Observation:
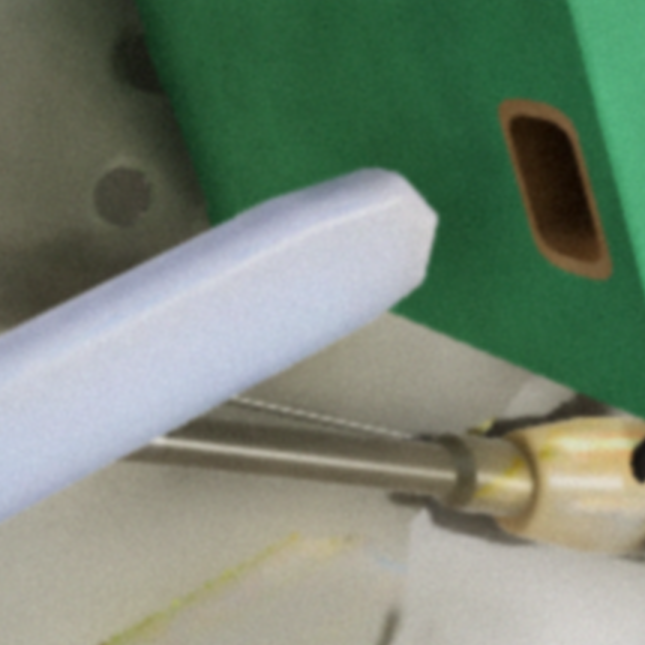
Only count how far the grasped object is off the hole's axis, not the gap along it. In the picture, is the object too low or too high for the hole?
It's too high in the picture.
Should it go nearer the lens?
Yes
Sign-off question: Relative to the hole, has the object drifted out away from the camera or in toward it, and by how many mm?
Out away from the camera, 8.3 mm
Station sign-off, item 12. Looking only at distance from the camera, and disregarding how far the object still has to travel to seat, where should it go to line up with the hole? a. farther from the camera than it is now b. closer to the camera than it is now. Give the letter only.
b
